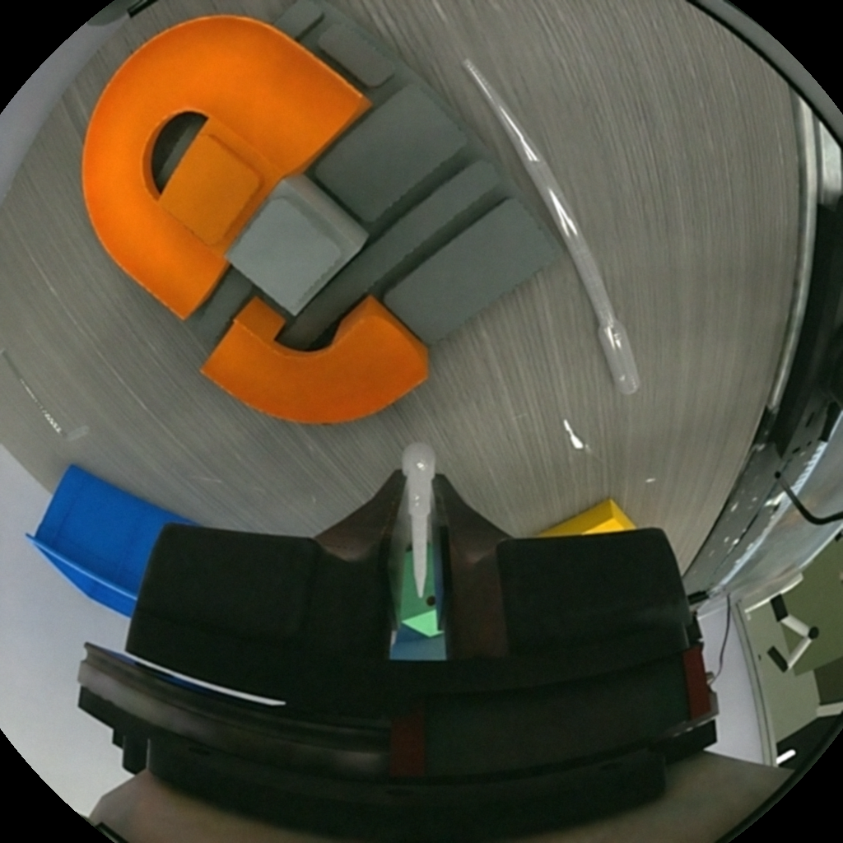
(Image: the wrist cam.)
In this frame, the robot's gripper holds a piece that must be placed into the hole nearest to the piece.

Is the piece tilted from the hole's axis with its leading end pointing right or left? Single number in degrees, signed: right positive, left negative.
-24

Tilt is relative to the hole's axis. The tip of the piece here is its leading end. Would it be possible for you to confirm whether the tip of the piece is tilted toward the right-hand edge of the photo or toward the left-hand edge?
It is tilted toward the left-hand edge.

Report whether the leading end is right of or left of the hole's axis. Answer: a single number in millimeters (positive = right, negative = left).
-7

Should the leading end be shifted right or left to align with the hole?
Right

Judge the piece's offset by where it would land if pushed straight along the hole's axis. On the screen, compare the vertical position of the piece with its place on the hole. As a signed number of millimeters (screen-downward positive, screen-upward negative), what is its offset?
-4 mm

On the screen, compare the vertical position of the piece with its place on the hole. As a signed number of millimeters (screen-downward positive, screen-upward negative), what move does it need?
+4 mm

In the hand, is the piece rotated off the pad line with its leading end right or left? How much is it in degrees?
0°
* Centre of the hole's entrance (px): [431, 600]
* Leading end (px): [420, 595]
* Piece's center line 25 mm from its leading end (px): [420, 583]
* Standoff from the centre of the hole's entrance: 2 mm
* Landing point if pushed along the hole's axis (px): [421, 596]
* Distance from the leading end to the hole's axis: 9 mm
